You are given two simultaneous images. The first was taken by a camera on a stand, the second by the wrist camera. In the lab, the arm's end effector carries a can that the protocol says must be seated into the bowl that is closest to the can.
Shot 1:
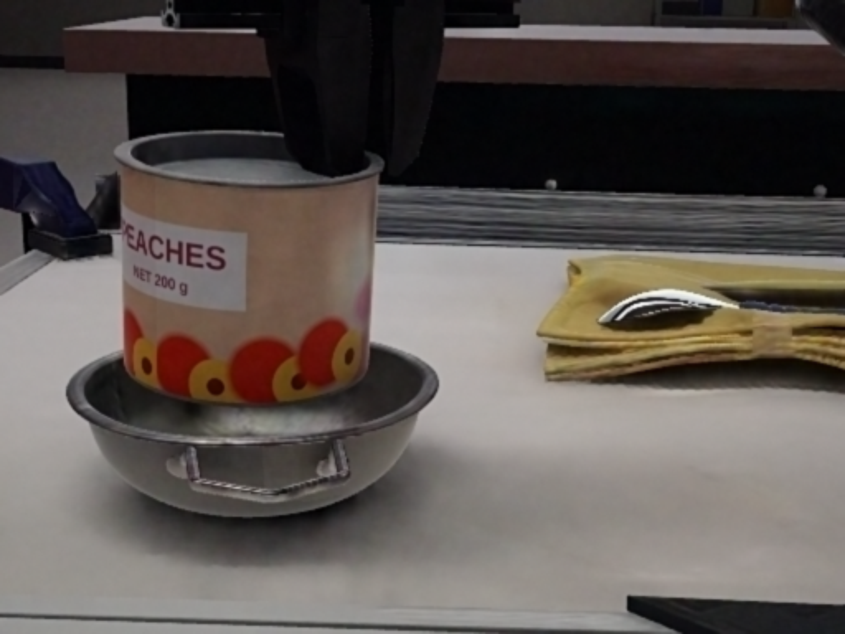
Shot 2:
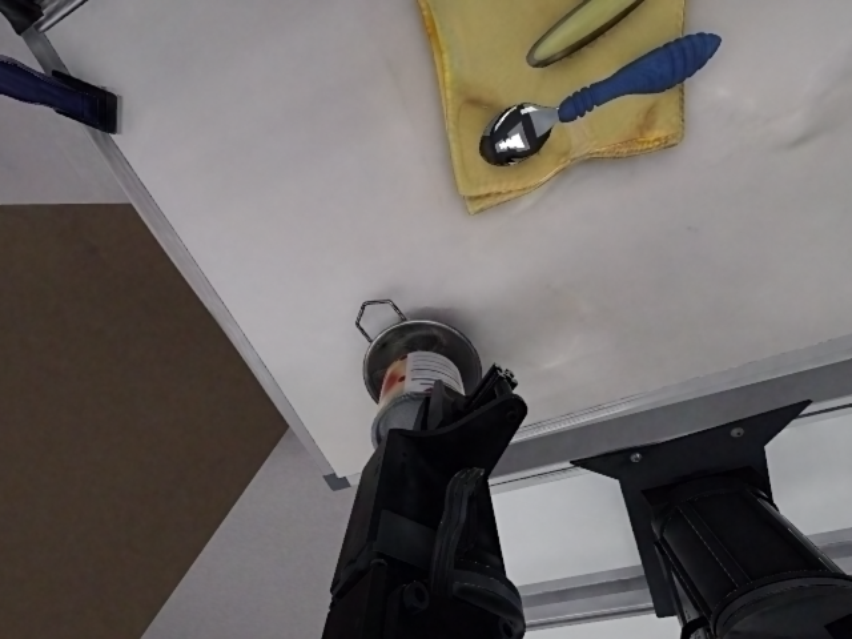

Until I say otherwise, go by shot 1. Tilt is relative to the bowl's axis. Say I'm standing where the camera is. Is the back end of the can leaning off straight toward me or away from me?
Toward

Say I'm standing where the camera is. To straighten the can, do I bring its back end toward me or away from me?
Away

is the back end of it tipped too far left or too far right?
right

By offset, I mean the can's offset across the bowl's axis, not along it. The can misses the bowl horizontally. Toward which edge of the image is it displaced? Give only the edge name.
left

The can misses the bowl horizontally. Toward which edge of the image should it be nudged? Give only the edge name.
right

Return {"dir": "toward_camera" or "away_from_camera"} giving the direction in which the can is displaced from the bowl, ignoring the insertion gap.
{"dir": "toward_camera"}

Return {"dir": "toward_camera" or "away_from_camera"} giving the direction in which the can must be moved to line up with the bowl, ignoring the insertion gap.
{"dir": "away_from_camera"}
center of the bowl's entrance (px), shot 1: (255, 378)
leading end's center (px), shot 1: (247, 361)
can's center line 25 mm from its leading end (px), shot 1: (249, 270)
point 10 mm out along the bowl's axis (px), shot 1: (255, 343)
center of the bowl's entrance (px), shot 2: (421, 375)
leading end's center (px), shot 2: (422, 385)
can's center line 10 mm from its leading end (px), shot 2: (422, 392)
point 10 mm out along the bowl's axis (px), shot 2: (421, 382)
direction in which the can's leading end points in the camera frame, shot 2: [-0.01, -0.38, 0.93]
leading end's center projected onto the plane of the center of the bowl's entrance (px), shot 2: (423, 381)
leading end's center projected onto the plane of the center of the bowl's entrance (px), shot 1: (248, 384)
